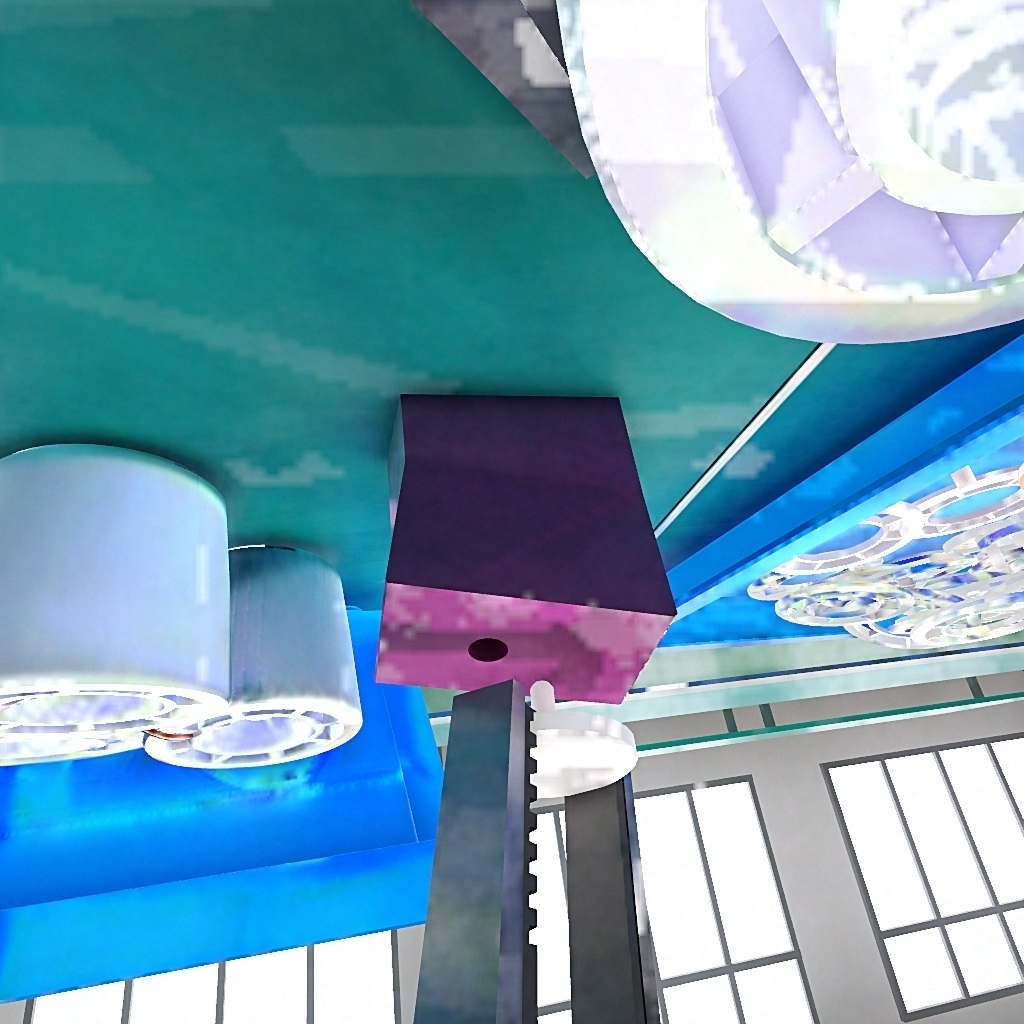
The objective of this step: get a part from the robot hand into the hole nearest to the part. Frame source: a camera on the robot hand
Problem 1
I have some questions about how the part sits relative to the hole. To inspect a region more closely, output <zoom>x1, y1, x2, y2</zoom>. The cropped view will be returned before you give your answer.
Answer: <zoom>430, 600, 630, 800</zoom>
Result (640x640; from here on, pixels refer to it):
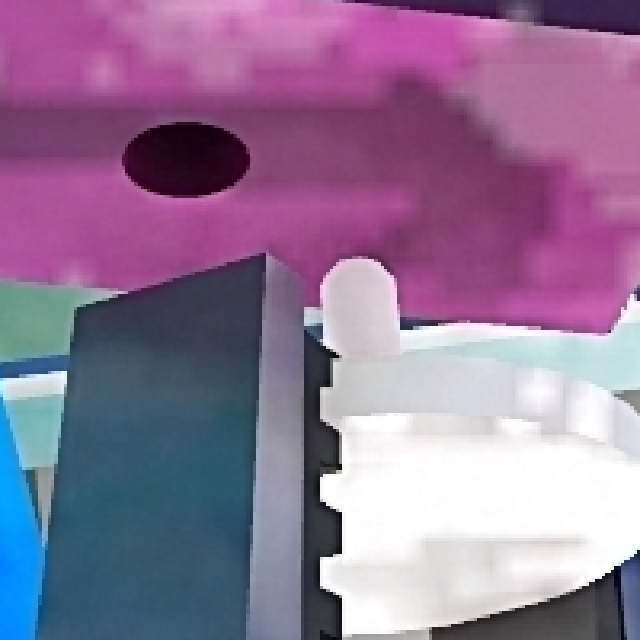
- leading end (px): x=356, y=270
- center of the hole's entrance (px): x=186, y=160
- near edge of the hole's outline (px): x=182, y=122
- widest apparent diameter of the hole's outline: 128 px
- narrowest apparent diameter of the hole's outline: 75 px
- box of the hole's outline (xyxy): [121, 122, 250, 197]
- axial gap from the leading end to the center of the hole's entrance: 0.9 mm
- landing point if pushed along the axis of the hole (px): x=355, y=257
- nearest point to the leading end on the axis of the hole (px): x=186, y=174
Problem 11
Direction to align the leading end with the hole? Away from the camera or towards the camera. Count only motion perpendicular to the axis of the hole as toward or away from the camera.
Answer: towards
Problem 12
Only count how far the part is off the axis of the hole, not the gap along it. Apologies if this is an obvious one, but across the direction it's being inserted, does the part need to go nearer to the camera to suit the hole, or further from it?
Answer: nearer
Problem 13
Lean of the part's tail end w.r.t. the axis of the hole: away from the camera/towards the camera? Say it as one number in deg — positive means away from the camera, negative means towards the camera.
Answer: 5
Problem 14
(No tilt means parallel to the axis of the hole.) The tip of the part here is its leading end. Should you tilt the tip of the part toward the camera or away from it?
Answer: away
